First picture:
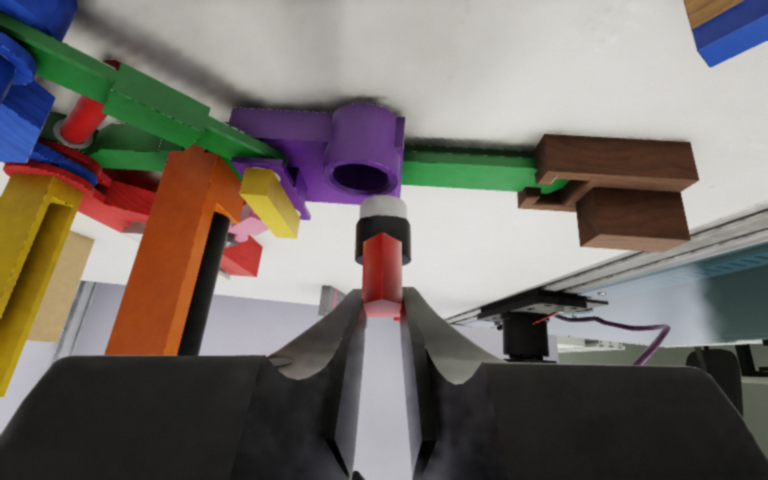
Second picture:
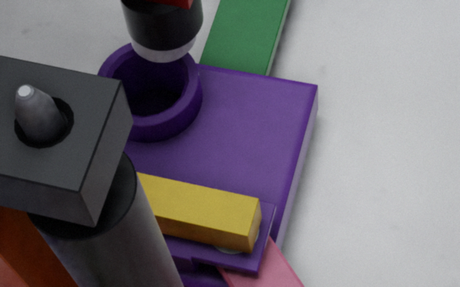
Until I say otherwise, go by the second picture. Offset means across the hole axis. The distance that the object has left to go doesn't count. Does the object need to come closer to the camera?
Yes.
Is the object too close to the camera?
No.
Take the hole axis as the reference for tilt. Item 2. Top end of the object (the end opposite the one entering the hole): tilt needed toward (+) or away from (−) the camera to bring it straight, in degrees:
3°
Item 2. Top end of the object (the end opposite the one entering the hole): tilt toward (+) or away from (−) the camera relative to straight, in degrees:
-3°
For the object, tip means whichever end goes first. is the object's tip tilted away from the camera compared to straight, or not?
no
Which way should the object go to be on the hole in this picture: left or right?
left
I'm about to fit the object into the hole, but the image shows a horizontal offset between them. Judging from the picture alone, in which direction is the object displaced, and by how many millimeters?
Right, 9.3 mm.
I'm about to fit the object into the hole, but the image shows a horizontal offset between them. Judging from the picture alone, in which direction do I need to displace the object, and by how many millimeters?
Left, 9.3 mm.
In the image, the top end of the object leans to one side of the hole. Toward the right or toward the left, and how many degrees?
Toward the right, 3°
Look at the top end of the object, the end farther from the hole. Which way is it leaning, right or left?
Right
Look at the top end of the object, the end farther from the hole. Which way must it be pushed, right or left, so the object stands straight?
Left
